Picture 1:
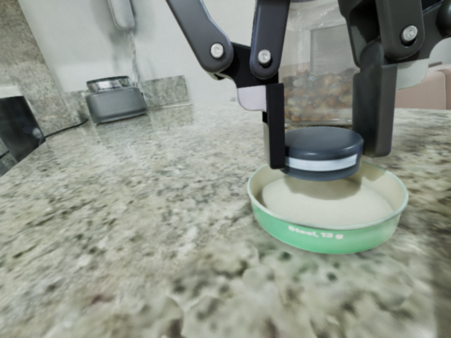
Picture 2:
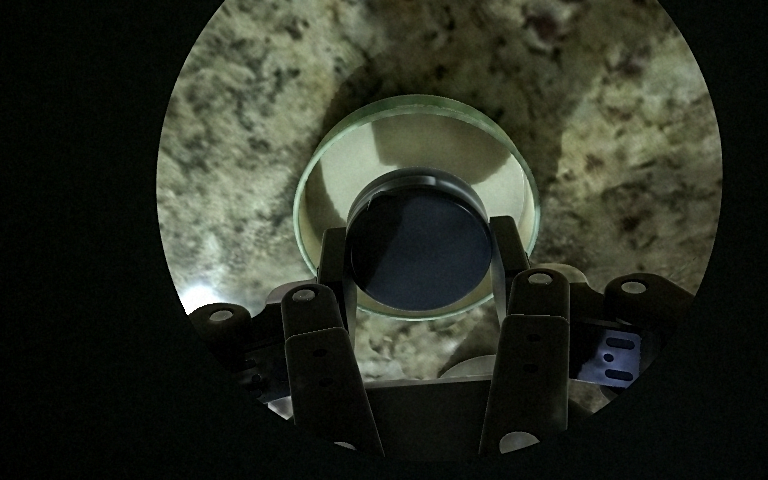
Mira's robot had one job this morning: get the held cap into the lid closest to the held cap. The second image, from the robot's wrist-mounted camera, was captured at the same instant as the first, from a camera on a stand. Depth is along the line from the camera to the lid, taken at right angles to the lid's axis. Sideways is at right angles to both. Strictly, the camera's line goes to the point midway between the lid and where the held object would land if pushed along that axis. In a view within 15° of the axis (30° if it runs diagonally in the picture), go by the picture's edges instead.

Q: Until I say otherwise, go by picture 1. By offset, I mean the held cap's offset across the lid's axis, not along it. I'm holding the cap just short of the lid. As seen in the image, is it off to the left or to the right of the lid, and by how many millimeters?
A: To the left, 0.9 mm

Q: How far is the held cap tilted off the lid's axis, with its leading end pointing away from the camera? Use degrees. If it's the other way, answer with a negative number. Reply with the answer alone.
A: 1.1

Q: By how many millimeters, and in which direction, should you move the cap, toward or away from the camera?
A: 3.7 mm toward the camera
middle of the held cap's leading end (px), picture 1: x=315, y=162
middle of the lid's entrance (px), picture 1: x=316, y=180
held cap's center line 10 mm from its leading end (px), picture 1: x=316, y=144
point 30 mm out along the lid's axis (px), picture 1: x=318, y=124
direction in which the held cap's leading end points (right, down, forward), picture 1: [0.15, 0.89, 0.43]
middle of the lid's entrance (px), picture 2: x=416, y=225
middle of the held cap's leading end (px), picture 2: x=416, y=228
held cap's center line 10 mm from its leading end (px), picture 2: x=418, y=248
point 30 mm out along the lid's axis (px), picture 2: x=418, y=283
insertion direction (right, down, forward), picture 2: [0.02, -0.53, 0.85]
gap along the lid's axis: 8.4 mm
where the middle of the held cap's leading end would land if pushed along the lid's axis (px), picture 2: x=416, y=213
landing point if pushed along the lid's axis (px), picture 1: x=314, y=176

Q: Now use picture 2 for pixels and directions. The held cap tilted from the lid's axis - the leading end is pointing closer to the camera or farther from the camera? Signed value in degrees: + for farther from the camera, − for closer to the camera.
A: -1.2
